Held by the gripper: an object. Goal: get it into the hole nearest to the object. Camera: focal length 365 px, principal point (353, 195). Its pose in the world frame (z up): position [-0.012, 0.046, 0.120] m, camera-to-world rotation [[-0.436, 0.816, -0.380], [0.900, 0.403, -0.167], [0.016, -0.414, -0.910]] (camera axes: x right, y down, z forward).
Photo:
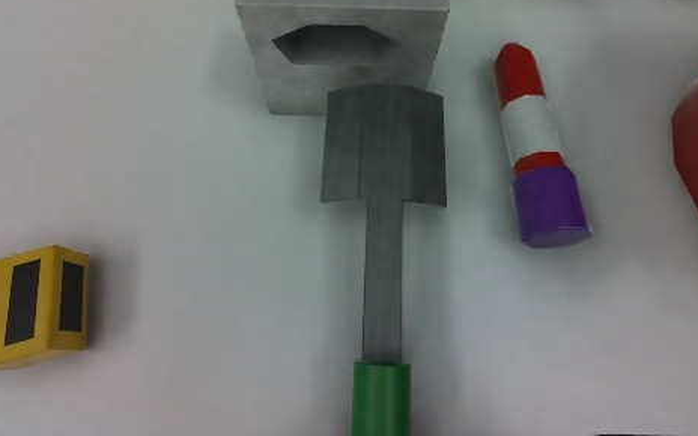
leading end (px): (385, 96)
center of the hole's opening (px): (337, 46)
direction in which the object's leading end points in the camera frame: [0.04, -0.95, 0.30]
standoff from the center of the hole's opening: 0.82 cm
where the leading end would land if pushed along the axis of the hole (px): (385, 77)

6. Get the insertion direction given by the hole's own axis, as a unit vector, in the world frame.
[-0.91, -0.41, 0.00]

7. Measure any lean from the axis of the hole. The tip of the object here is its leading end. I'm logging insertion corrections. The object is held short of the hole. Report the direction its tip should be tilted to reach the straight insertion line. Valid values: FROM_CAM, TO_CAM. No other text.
FROM_CAM

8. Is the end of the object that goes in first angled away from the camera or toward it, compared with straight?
toward

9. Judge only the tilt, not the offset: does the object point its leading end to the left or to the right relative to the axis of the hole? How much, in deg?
1° right

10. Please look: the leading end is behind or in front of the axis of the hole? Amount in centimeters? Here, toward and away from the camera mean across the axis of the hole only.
1.29 cm behind

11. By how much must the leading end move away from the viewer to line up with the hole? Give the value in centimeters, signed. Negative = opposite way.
-1.29

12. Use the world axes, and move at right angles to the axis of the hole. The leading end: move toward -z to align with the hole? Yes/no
no

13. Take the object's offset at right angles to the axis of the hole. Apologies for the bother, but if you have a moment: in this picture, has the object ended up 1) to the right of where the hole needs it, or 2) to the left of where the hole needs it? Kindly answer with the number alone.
1

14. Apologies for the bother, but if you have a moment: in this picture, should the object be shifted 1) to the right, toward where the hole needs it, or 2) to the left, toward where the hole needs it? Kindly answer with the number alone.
2
